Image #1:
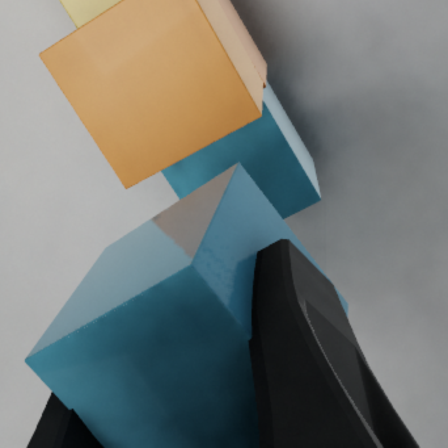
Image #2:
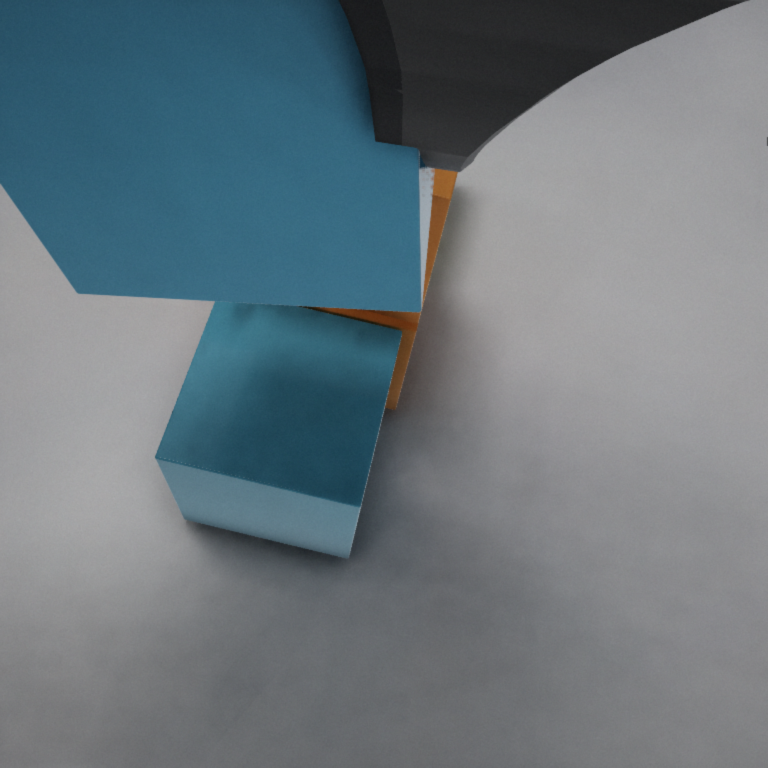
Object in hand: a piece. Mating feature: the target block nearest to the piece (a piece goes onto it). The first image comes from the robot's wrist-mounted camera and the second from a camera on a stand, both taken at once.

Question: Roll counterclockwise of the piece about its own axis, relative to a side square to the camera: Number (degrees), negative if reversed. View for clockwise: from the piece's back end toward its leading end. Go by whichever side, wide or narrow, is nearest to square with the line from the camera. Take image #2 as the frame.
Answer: -20.1

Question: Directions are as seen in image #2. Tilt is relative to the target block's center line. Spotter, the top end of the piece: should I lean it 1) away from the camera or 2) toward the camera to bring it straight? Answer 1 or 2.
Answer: 2

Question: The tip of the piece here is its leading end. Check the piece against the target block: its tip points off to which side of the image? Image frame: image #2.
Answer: Right

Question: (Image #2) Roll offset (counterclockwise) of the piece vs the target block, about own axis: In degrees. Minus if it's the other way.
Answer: +6.3

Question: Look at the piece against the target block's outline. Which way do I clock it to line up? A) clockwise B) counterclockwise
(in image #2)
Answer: A

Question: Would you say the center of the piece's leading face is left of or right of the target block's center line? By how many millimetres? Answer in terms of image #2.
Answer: left, 0.3 mm

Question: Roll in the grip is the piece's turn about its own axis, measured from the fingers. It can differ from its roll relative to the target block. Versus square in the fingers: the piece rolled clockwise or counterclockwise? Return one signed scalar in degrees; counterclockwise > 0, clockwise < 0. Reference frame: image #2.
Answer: +5.5

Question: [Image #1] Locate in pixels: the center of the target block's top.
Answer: (235, 178)

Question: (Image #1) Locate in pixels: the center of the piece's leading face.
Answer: (222, 274)

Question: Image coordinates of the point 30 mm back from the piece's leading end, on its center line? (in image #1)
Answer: (189, 364)

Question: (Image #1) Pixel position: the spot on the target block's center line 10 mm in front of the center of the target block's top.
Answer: (234, 189)

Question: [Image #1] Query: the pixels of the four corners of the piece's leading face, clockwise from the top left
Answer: (105, 247), (239, 161), (349, 304), (208, 368)

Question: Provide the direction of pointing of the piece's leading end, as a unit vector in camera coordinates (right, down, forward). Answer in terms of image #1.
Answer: [0.25, -0.42, 0.87]

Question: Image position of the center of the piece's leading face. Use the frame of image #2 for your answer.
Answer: (275, 173)

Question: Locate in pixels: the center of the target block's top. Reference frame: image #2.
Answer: (285, 390)

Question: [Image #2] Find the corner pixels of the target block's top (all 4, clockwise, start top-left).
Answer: (219, 285), (404, 329), (361, 508), (152, 458)

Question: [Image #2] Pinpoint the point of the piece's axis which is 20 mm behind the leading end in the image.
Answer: (240, 31)

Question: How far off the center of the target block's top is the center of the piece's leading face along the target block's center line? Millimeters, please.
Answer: 62.3 mm

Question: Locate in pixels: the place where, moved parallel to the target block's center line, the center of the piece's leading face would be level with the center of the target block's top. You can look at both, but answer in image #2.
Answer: (284, 391)

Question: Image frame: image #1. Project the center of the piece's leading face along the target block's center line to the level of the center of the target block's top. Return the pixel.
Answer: (236, 179)
